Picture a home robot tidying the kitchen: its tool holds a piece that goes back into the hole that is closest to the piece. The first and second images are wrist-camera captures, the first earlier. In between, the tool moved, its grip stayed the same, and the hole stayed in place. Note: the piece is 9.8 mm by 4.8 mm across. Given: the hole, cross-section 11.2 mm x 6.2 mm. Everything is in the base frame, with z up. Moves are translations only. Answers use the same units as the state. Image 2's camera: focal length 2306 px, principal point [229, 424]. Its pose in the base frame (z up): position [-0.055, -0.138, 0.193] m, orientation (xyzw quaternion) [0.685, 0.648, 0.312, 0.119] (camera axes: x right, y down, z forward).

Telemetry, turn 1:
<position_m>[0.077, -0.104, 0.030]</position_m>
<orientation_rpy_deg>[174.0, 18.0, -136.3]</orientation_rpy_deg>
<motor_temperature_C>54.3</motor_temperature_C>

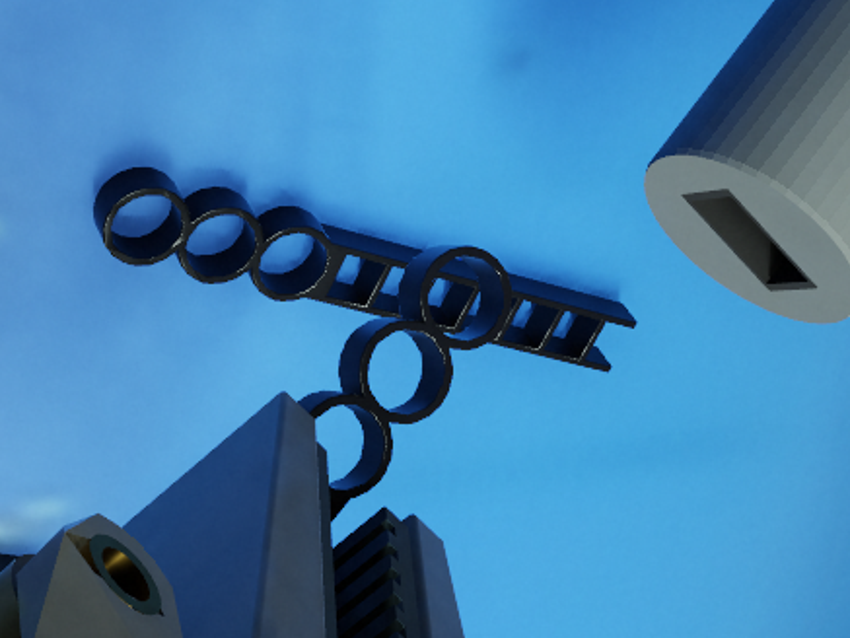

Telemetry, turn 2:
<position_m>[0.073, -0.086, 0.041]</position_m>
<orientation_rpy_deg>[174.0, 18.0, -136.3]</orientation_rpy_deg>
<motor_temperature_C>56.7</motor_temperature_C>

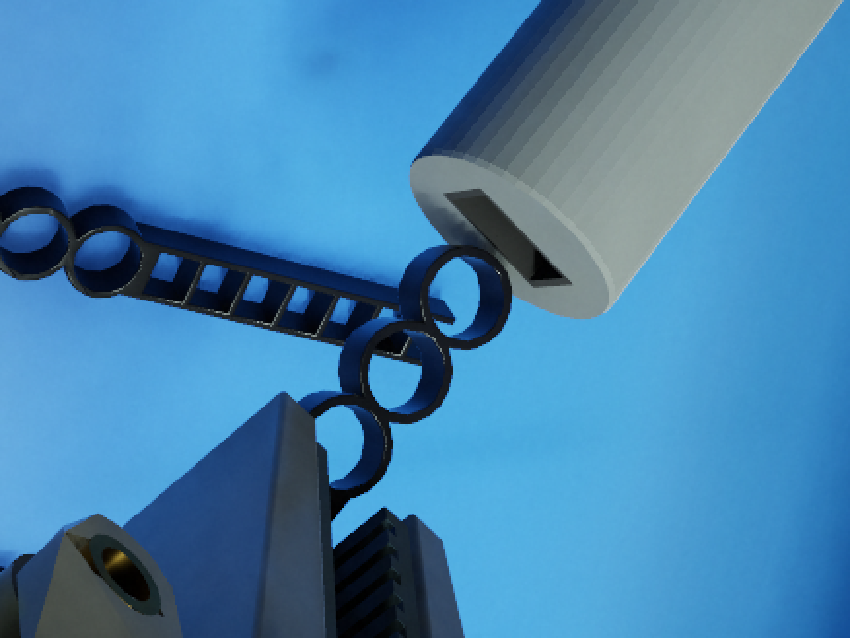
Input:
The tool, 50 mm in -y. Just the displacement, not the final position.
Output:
[0.000, -0.050, 0.000]
